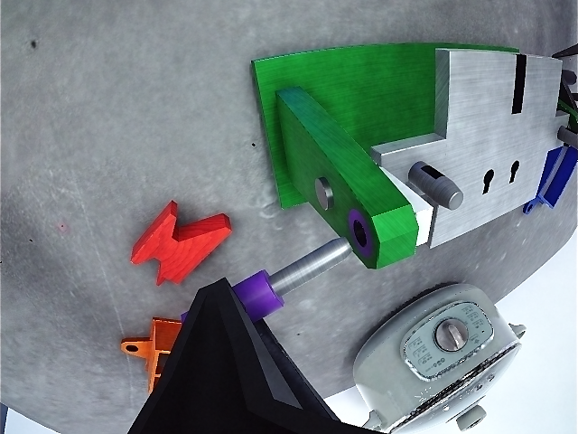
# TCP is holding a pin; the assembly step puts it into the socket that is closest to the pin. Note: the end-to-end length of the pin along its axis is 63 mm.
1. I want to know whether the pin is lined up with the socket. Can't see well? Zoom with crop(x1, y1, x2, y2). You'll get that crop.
crop(250, 190, 420, 360)
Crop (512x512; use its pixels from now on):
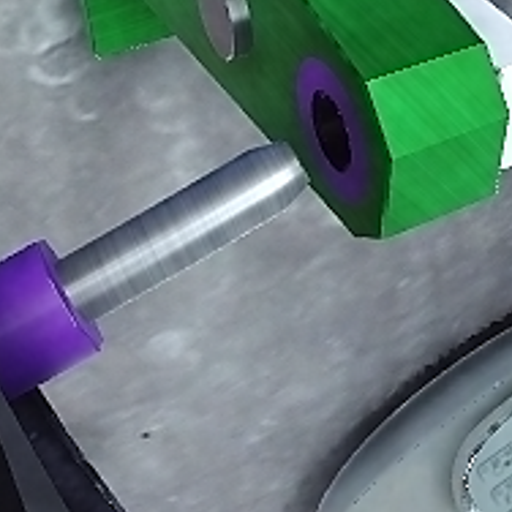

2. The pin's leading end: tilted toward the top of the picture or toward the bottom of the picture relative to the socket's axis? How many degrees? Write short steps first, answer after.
Leading end at (296, 162)
30 mm back along its center line: (64, 297)
If it were straight, that would be at (38, 246)
The difference has a component of 57.6 px toward the bottom of the picture
At about 9.1 px/mm, that's 57.6 / 9.1 = 6.3 mm
Its tail end leans asin(6.3 / 30) = 12° that way, so its leading end points toward the top of the picture
Answer: Up, 12 deg

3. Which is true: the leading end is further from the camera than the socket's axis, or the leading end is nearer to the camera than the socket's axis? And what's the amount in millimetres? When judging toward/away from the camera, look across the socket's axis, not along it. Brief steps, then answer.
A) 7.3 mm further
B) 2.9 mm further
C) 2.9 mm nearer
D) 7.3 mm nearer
Leading end at (296, 162), socket at (331, 131)
Gap along the axis ≈ 6.1 mm
Pushed straight in, it lands at (345, 145)
Its miss has a component of 8.6 px nearer to the camera
Scale that way ≈ 2.93 px/mm
Offset = 8.6 / 2.93 = 2.9 mm
Answer: C

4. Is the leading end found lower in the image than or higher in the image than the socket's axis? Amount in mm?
Lower, 2.0 mm

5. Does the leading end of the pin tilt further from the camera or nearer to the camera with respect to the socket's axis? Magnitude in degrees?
Nearer, 8 deg

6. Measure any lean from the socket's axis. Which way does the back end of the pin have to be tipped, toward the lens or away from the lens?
Toward the lens
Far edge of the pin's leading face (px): (292, 162)
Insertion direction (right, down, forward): [0.95, -0.29, 0.13]
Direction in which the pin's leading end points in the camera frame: [0.86, -0.50, 0.02]
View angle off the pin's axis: 82 deg
